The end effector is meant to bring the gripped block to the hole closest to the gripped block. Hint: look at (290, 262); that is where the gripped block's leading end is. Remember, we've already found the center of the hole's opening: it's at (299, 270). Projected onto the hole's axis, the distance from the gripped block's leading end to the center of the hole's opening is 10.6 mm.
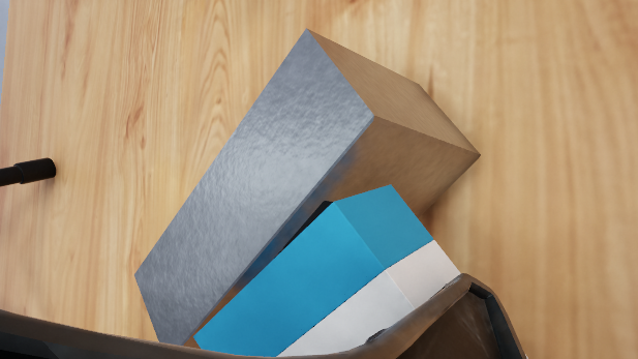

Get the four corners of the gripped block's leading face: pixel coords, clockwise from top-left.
(192, 337), (333, 201), (391, 184), (261, 302)

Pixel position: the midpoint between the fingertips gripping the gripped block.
(353, 344)

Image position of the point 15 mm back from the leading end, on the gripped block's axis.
(321, 305)

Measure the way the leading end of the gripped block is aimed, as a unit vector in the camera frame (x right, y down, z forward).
[-0.59, -0.79, 0.19]

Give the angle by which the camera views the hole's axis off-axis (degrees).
65

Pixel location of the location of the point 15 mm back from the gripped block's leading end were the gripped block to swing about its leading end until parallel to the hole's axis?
(314, 306)

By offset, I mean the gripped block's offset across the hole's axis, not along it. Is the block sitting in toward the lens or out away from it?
in

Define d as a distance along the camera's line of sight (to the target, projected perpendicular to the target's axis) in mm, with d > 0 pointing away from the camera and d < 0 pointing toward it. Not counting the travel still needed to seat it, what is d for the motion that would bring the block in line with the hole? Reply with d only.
30.5

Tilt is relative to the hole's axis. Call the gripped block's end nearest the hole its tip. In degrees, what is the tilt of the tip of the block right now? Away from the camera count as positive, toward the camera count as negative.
-17°

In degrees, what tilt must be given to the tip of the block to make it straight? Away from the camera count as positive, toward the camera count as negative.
+17°

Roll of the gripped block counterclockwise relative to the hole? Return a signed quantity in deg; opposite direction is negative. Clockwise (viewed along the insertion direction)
+2

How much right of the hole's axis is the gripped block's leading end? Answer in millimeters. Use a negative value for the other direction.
-1.2

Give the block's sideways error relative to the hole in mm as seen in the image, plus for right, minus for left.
-1.2 mm

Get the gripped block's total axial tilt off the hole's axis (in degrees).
18
